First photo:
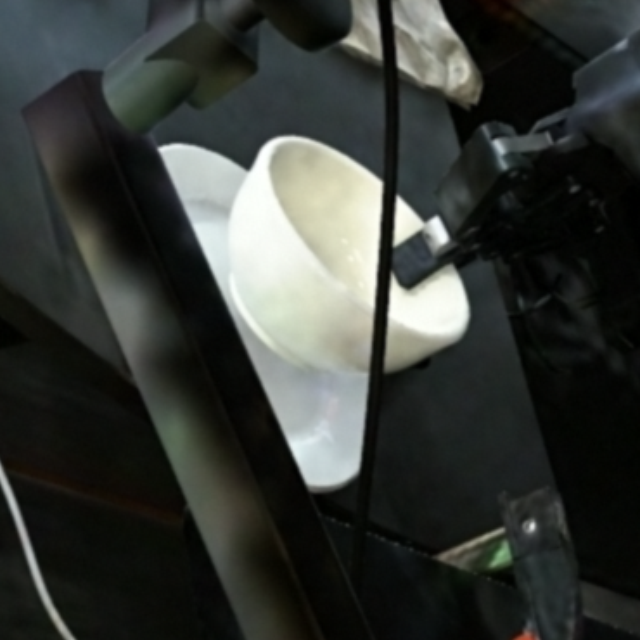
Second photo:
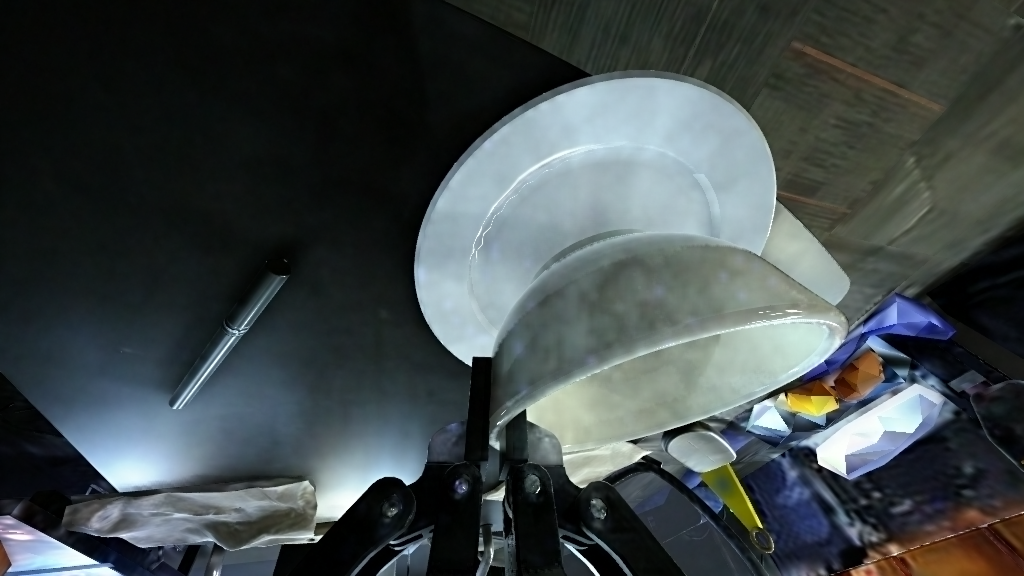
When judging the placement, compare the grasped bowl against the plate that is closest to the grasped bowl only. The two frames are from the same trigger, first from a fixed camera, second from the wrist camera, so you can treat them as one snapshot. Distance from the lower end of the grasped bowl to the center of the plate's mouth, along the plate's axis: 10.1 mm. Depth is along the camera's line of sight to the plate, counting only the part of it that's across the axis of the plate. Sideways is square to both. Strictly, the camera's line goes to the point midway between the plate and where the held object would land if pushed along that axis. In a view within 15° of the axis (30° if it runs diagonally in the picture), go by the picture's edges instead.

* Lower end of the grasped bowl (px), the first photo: (285, 318)
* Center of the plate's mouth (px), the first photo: (258, 312)
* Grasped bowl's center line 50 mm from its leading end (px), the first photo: (351, 252)
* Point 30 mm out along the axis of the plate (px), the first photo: (305, 285)
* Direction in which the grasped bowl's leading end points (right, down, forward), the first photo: [-0.60, 0.64, 0.47]
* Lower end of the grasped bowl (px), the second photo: (597, 281)
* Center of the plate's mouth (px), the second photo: (597, 281)
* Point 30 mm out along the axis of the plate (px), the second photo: (619, 320)
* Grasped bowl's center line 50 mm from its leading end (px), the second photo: (639, 376)
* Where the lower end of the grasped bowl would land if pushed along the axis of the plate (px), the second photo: (591, 269)
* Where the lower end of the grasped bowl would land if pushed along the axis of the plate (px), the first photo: (270, 327)

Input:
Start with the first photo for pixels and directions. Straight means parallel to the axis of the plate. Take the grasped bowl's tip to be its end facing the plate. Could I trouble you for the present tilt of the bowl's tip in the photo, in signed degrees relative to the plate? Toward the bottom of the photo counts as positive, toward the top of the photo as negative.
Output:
+14°

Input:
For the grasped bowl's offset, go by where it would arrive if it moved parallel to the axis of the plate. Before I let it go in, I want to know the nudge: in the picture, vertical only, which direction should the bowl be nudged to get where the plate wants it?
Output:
Up

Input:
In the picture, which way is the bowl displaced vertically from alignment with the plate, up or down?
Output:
Down

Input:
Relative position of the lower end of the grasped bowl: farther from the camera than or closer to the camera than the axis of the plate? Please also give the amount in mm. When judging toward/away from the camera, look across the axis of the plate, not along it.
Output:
Farther, 2 mm
